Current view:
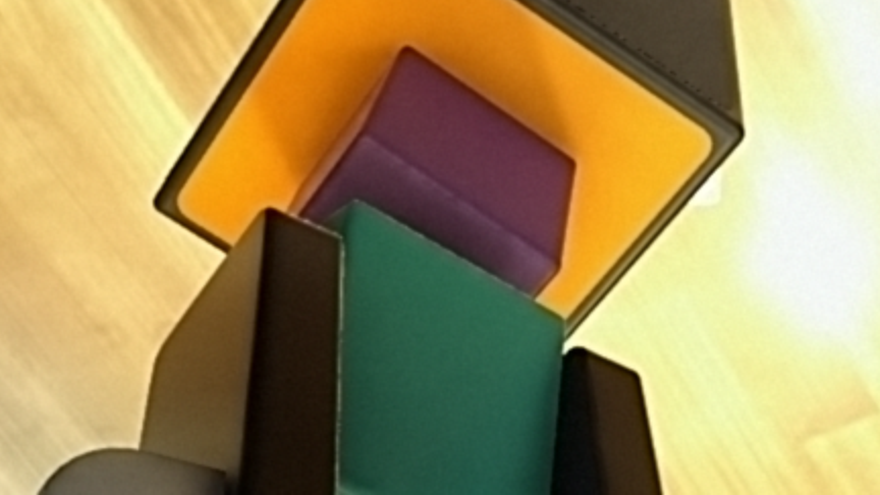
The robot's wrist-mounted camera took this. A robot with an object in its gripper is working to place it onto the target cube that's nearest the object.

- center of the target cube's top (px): (396, 285)
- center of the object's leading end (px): (385, 306)
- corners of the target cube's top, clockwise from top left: (359, 130), (566, 270), (429, 424), (233, 299)
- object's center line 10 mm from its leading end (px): (367, 399)
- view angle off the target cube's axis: 34°
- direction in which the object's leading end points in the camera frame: [0.10, -0.76, 0.64]
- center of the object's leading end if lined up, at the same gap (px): (375, 342)
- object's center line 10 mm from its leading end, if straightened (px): (363, 367)
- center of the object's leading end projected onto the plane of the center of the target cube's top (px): (406, 250)

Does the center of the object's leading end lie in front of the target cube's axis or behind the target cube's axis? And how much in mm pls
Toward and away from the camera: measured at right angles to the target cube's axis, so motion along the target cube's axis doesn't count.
4.4 mm in front

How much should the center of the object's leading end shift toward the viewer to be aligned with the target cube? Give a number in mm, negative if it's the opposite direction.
-4.4

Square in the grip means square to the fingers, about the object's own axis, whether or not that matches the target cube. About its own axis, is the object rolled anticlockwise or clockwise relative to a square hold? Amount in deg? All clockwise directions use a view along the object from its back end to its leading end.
7° clockwise

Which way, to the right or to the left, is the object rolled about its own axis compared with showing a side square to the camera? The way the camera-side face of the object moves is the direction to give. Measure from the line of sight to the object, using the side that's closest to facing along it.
right

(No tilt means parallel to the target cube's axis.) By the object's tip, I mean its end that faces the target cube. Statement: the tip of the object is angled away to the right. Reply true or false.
false

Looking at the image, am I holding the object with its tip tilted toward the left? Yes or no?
Yes

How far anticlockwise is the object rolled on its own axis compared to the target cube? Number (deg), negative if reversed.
-8

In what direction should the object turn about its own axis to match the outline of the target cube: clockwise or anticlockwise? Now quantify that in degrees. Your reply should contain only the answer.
8° anticlockwise

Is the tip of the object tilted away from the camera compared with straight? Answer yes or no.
no
